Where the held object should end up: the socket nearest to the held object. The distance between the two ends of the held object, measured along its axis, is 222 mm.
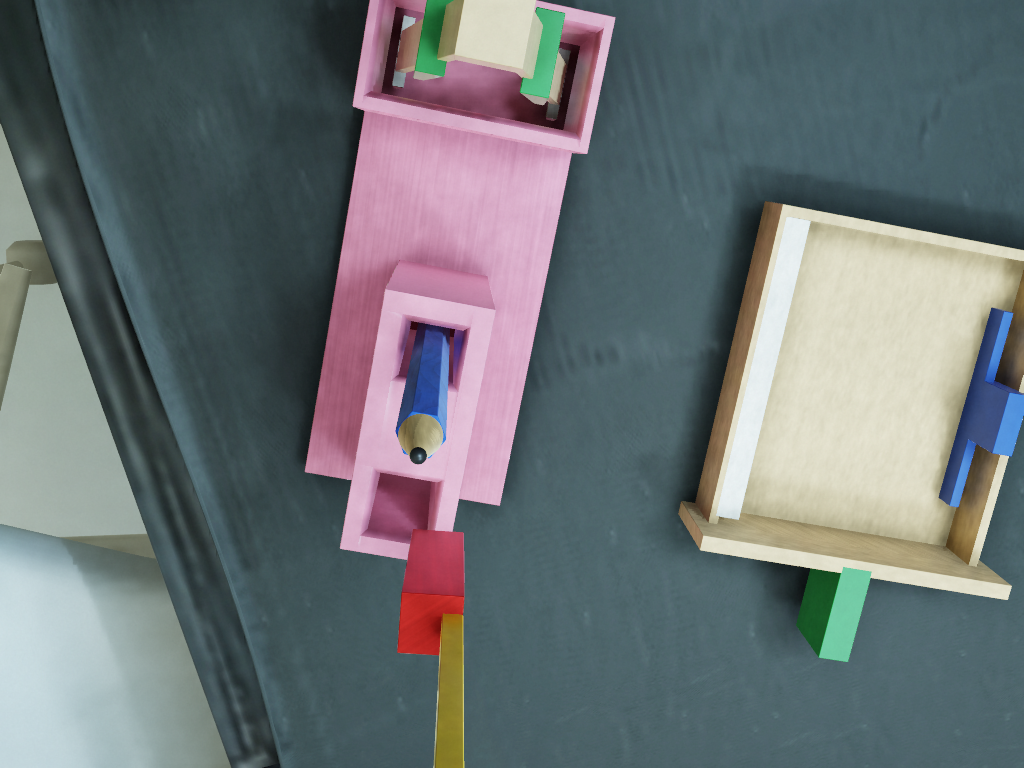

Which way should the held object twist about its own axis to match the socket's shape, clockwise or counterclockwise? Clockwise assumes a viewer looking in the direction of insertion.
clockwise
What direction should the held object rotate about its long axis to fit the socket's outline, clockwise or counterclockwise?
clockwise
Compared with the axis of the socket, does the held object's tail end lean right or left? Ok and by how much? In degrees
left, 1°
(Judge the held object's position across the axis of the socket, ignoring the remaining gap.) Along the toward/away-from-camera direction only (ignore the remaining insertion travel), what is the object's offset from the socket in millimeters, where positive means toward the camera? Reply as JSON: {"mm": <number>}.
{"mm": -4.4}
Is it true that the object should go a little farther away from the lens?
No
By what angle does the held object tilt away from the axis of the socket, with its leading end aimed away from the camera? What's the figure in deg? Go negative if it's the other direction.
5
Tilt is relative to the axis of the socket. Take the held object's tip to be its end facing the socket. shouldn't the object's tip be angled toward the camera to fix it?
yes
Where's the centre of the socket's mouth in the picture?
(402, 507)
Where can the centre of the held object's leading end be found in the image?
(436, 555)
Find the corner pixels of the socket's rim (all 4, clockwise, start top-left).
(373, 468), (442, 480), (430, 545), (361, 534)
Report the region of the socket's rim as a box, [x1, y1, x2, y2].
[361, 468, 442, 545]
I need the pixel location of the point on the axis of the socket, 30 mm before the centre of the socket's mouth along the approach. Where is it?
(397, 541)
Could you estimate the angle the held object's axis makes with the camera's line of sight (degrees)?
16°
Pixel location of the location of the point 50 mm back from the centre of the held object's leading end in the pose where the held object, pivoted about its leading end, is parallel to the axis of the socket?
(432, 629)
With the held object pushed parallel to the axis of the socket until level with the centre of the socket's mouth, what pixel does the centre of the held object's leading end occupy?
(437, 524)
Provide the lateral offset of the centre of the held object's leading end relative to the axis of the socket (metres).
0.0125 m
